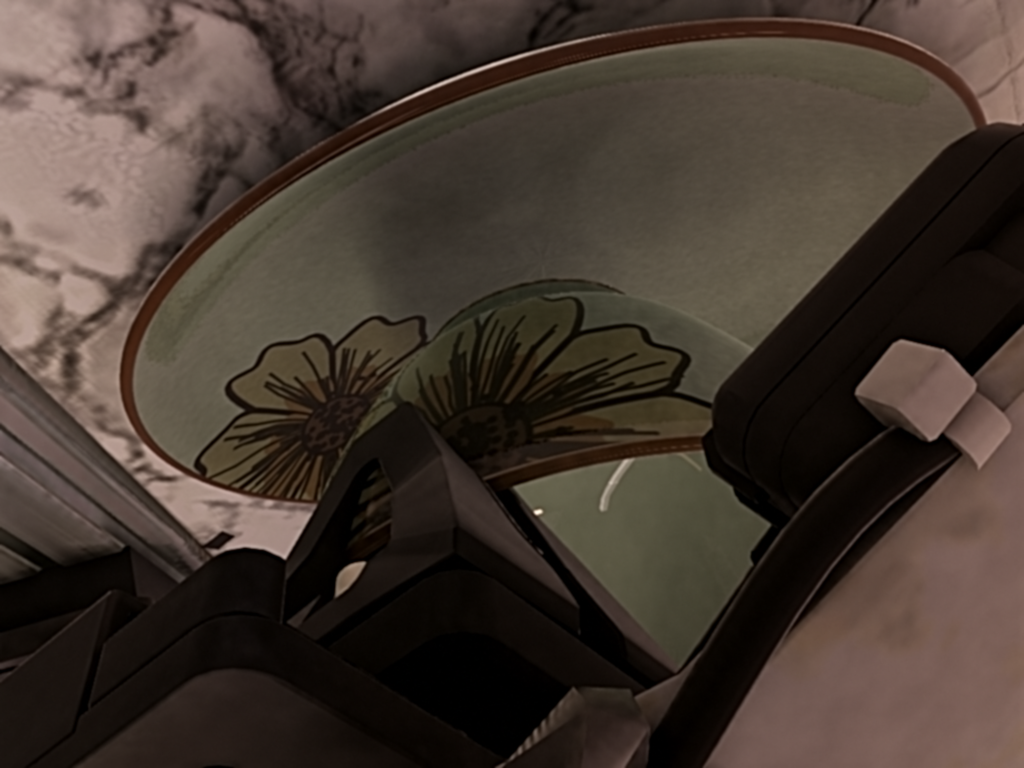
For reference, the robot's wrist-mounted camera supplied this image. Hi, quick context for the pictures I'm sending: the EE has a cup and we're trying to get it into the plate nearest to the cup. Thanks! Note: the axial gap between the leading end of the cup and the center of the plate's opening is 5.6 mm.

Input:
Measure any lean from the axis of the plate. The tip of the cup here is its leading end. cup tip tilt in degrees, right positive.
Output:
3

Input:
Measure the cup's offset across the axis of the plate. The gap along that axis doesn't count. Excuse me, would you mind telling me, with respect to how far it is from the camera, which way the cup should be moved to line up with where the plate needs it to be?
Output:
Farther from the camera

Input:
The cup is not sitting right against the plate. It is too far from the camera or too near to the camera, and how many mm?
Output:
Too near to the camera, by 10.5 mm.

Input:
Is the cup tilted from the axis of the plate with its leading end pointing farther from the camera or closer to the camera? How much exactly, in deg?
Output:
12° farther

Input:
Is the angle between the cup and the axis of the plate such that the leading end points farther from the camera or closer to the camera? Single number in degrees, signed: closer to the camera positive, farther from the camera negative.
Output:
-12

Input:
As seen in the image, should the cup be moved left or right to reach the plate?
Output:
Right
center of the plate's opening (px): [568, 336]
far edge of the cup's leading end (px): [555, 409]
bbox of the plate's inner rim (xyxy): [133, 41, 978, 503]
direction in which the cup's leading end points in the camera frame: [-0.18, -0.80, 0.57]
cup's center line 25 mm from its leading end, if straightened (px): [568, 451]
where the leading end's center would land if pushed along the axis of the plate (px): [529, 329]
